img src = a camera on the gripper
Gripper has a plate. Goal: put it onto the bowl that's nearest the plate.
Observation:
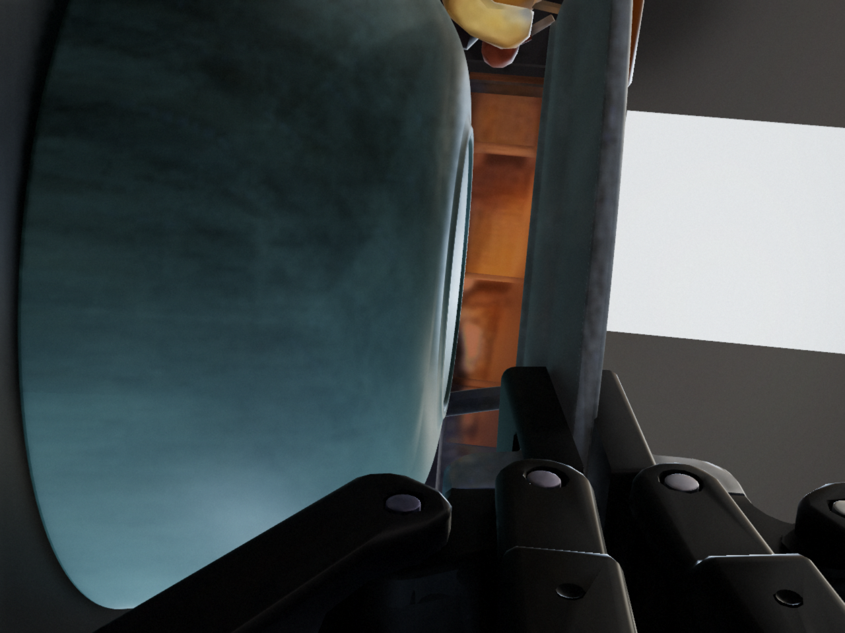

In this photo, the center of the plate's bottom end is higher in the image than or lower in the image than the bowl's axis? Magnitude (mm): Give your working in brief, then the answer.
Leading end at [524, 295], bowl at [458, 273]
Gap along the axis ≈ 16.2 mm
Pushed straight on, it lands at [457, 288]
Its miss has a component of 14.9 px toward the bottom of the picture
Scale that way ≈ 4.11 px/mm
Offset = 14.9 / 4.11 = 3.6 mm
Final answer: lower, 3.6 mm
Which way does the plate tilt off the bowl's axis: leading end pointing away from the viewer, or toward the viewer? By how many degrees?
away, 1°
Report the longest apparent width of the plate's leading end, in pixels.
557 px
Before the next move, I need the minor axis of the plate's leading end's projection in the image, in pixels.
6 px
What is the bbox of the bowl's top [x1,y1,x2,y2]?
[441, 115, 474, 428]
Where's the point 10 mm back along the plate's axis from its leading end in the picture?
[565, 298]
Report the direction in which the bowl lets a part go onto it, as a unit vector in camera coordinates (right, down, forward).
[-0.99, -0.10, 0.08]
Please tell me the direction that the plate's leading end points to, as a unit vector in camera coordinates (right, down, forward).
[-0.99, -0.10, 0.10]
